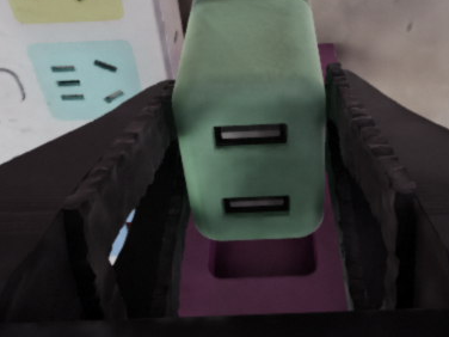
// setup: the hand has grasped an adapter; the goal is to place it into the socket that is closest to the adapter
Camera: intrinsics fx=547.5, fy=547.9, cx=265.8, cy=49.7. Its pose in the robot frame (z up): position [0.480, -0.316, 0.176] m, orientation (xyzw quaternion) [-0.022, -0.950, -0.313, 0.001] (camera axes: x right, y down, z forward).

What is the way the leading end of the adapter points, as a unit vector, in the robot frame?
[-0.01, 1.00, 0.06]
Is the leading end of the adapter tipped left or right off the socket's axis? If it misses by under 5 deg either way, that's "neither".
neither
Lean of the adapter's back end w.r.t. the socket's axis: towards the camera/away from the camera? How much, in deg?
away, 4 deg
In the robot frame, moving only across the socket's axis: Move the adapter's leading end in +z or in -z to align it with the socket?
-z
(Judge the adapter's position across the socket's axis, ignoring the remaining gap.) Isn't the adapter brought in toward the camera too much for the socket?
Yes
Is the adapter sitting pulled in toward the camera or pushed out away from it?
Pulled in toward the camera, 10.3 mm.
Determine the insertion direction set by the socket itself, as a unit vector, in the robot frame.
[0.00, 1.00, 0.00]
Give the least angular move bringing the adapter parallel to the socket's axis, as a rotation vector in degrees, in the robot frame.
[-4, 0, 0]
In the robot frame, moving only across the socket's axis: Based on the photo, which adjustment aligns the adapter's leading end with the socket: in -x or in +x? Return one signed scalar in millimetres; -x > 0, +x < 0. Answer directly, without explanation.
-0.5
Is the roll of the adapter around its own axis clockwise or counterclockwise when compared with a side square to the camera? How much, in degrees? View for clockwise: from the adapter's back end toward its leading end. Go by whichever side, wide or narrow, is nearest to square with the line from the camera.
clockwise, 3 deg
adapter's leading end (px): [259, 166]
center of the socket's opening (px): [262, 201]
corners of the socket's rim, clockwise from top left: [217, 143], [305, 140], [319, 275], [207, 279]
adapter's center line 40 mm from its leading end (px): [248, 21]
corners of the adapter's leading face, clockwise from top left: [218, 109], [301, 105], [315, 241], [204, 246]
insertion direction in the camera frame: [0.04, 0.80, 0.59]
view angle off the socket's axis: 38 deg
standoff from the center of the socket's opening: 26.3 mm
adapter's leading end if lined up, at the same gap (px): [257, 135]
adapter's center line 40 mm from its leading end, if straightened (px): [249, 28]
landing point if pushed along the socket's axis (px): [264, 232]
